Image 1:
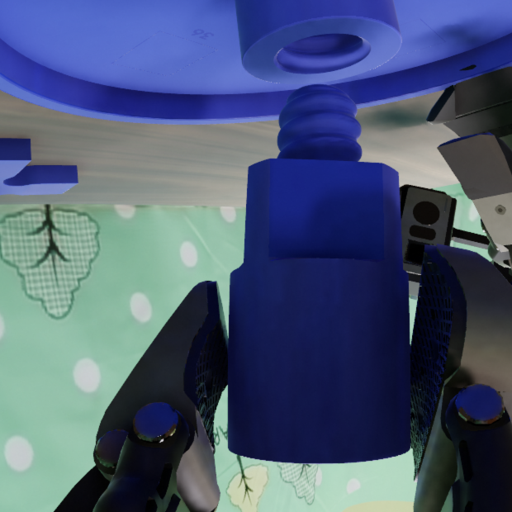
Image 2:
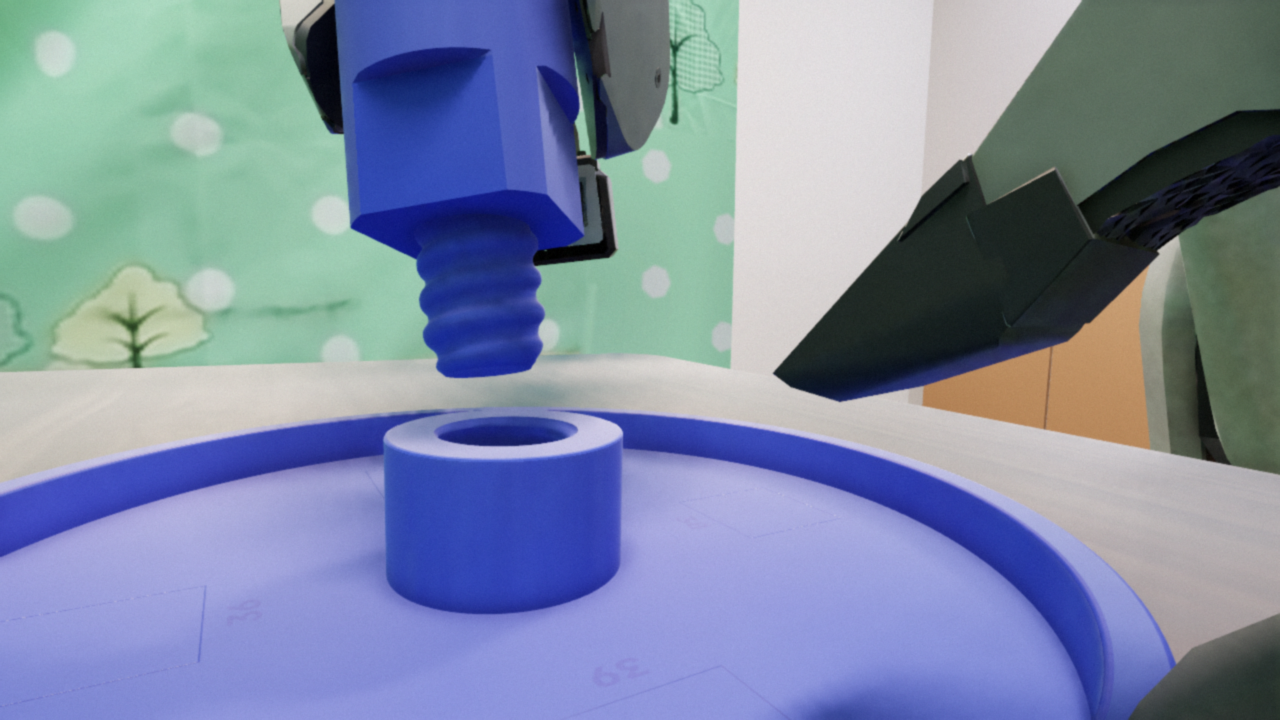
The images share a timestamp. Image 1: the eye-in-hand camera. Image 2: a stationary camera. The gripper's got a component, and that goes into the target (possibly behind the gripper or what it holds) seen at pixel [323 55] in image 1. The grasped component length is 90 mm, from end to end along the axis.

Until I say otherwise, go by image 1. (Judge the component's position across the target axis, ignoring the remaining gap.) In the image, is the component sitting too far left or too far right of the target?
Left

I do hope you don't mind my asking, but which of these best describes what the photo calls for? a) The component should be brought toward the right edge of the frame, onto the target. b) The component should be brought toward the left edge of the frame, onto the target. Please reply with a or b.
a

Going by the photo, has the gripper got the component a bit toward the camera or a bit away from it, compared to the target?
A bit away from the camera, 3.5 mm.

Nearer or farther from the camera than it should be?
farther

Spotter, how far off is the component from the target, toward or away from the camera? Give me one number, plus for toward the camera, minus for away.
-3.5 mm

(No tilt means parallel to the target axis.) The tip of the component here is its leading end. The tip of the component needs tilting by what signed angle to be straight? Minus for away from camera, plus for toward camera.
+12°

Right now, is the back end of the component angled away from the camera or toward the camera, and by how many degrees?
Toward the camera, 12 degrees

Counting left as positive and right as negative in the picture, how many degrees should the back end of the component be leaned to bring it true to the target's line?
-7°

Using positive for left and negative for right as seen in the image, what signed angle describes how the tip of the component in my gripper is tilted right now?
-7°
